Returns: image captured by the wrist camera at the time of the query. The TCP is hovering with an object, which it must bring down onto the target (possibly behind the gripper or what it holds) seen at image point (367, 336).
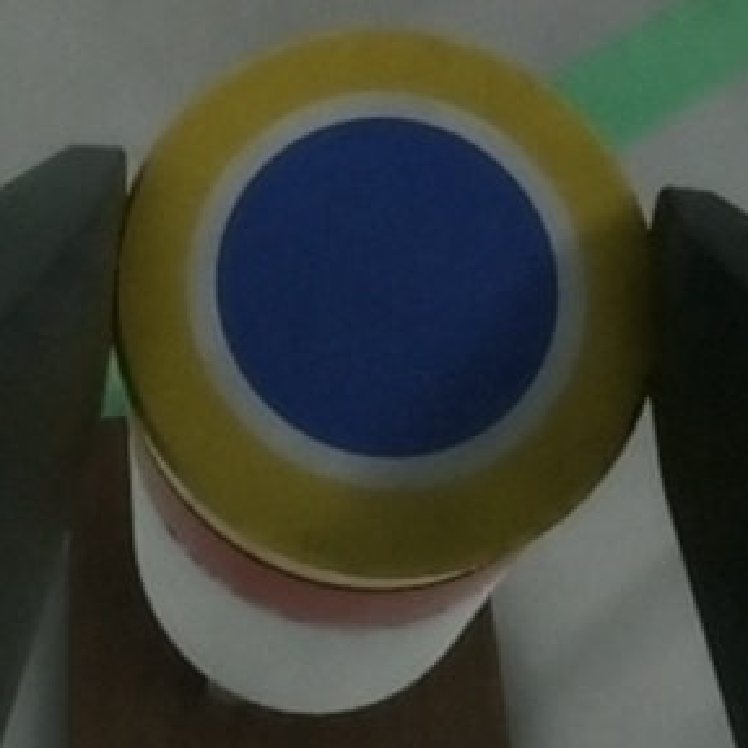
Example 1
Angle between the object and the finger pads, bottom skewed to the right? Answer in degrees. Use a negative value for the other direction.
0
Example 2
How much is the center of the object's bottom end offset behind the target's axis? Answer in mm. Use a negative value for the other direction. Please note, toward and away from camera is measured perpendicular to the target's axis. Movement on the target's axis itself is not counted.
-0.5
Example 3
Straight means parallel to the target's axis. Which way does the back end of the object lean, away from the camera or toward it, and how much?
Toward the camera, 11 degrees.
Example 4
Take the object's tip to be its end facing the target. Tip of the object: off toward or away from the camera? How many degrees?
Away, 11°
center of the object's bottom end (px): (372, 318)
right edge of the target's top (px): (605, 413)
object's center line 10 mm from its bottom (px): (383, 288)
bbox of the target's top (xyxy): [125, 127, 606, 589]
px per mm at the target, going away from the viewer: 11.2
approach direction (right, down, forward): [-0.08, 0.57, 0.82]
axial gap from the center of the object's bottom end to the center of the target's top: 5.0 mm
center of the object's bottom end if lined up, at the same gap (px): (375, 312)
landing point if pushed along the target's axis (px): (365, 341)
